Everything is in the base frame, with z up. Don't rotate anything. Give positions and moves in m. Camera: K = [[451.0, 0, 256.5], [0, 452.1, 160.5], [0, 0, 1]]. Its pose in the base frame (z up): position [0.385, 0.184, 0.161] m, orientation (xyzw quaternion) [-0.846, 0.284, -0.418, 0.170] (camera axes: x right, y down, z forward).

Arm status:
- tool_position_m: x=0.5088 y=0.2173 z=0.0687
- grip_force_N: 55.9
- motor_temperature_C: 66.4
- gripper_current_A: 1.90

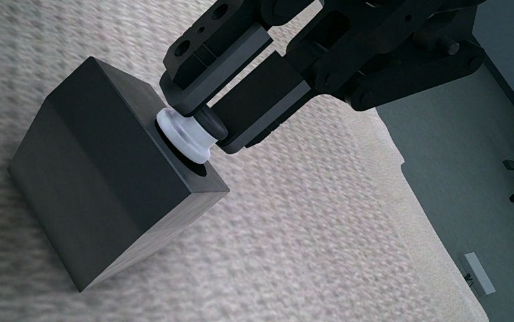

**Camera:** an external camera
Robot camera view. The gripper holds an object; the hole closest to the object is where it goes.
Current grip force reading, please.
55.9 N
